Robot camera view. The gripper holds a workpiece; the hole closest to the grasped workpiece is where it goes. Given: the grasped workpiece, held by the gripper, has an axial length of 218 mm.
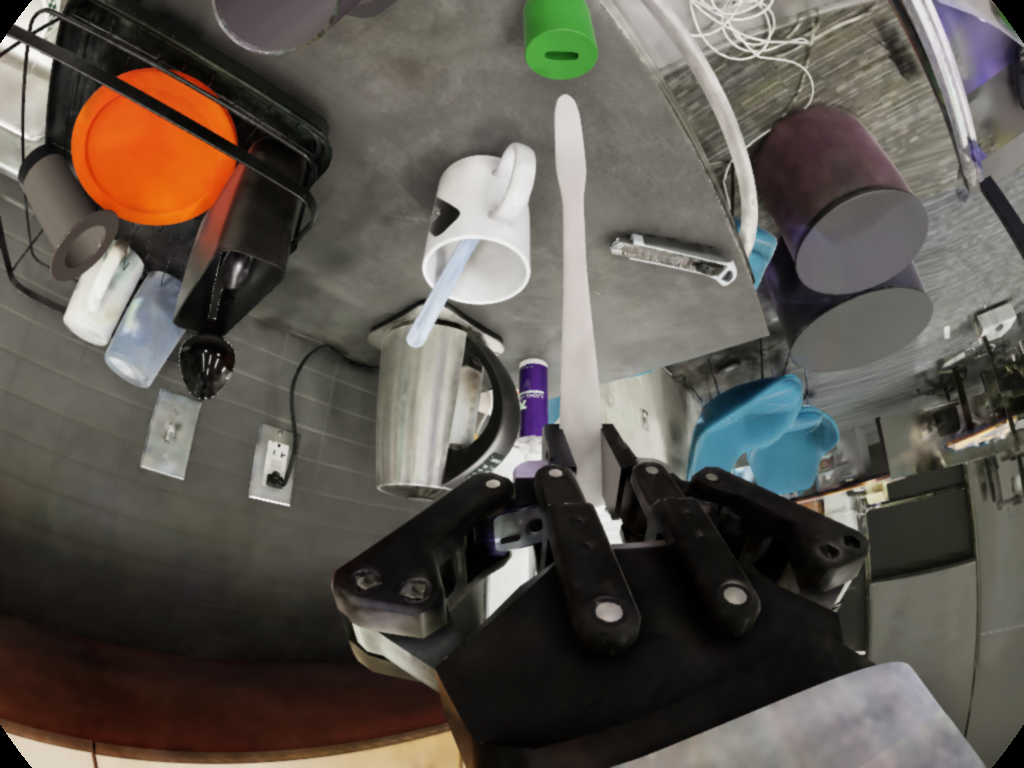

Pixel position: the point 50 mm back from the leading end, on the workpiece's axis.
(570, 152)
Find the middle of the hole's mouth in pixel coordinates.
(561, 56)
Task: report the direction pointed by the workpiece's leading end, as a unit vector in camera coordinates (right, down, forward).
[0.02, -0.97, 0.24]
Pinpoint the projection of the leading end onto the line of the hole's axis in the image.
(565, 90)
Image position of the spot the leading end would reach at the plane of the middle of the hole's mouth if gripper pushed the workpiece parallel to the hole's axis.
(561, 60)
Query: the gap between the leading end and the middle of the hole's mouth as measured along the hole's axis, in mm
32.4 mm
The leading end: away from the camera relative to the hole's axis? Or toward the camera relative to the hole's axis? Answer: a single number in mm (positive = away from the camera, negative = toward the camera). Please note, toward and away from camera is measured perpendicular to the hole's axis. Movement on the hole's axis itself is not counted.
+4.3
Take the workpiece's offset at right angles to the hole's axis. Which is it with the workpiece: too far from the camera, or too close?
Too far from the camera, 4.3 mm.
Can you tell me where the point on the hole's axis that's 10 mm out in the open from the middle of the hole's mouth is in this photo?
(562, 66)
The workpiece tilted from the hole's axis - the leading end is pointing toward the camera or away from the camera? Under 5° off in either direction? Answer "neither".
away
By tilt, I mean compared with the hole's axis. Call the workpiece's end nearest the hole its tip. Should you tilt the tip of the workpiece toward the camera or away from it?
toward
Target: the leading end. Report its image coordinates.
(565, 95)
